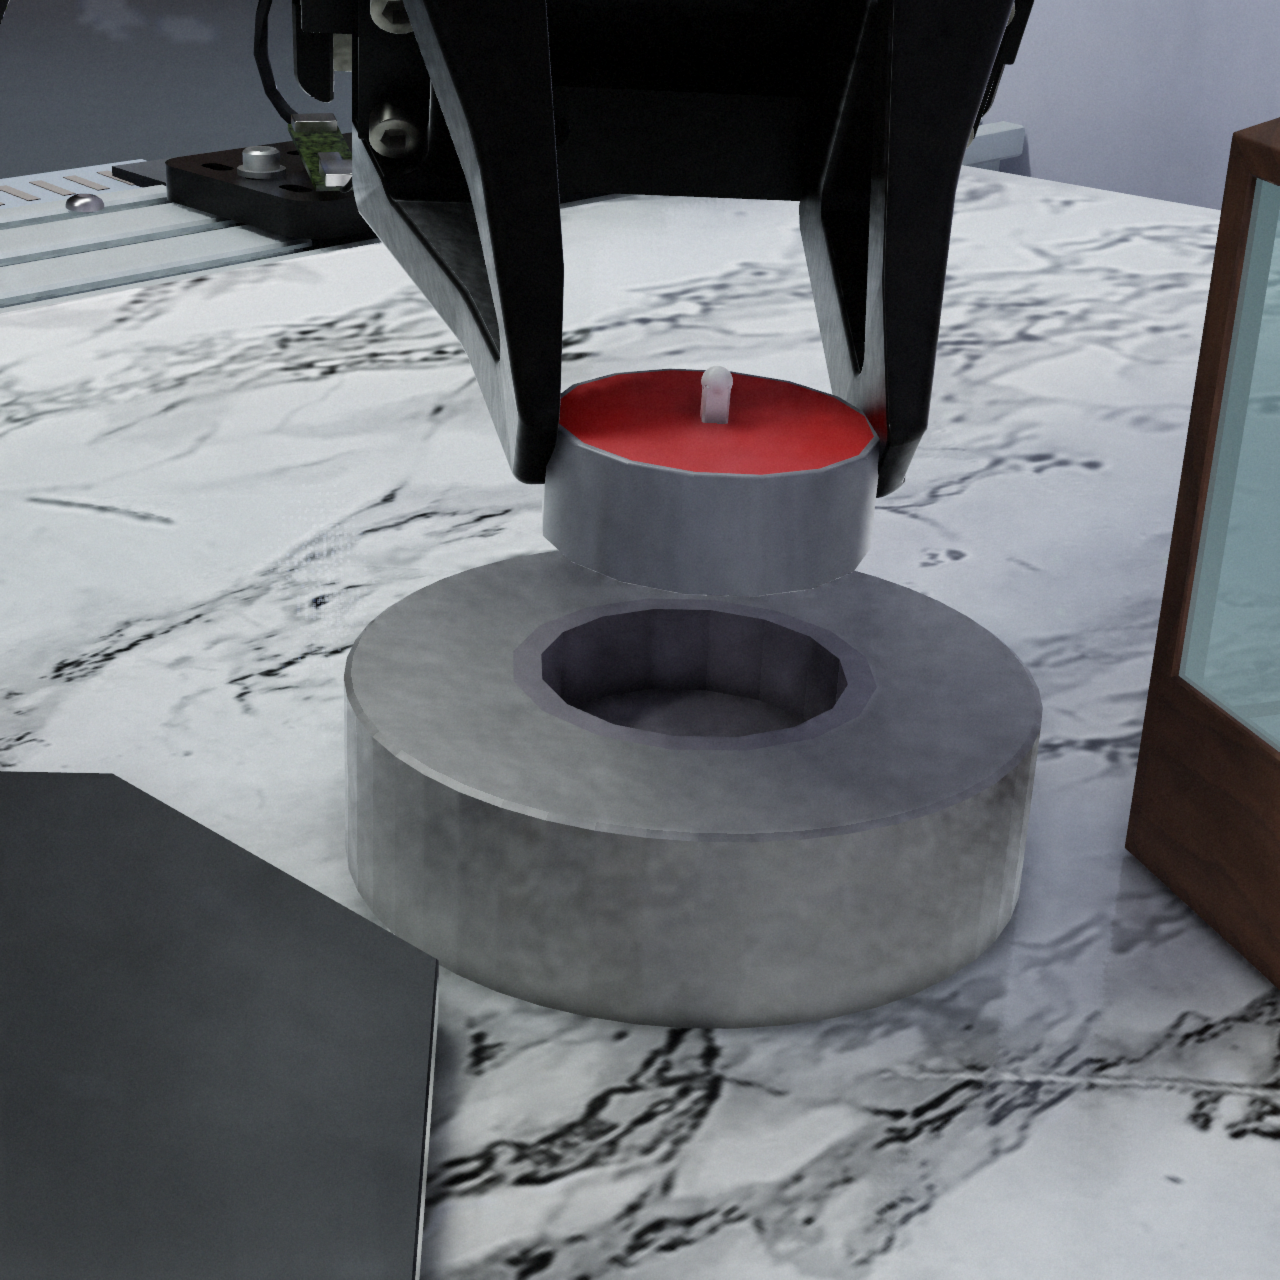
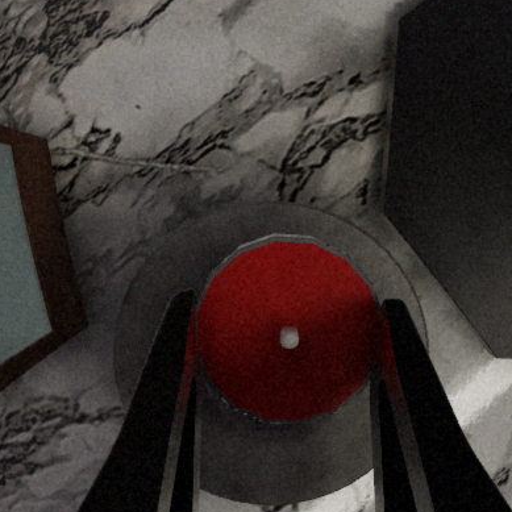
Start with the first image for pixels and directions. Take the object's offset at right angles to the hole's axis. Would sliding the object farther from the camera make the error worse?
No
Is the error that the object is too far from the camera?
No
